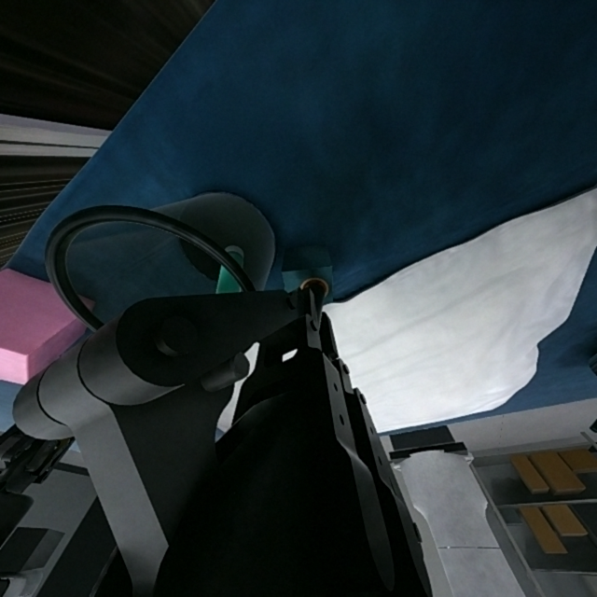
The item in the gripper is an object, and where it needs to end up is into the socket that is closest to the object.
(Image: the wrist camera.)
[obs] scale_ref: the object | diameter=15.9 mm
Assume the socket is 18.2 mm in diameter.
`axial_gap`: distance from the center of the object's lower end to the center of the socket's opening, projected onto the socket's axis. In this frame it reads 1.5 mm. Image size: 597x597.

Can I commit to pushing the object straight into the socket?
Not yet. Tilt the object's tail end 10° right, pivoting on its leading end. Then slide it straight in.
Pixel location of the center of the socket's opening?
(314, 290)
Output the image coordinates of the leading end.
(314, 291)
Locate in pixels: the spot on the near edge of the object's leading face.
(313, 282)
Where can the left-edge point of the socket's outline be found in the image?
(302, 291)
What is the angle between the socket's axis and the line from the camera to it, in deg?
34°
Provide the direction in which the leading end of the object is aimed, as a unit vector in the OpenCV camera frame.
[0.19, -0.58, 0.79]
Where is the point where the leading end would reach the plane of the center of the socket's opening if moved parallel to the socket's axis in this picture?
(314, 290)
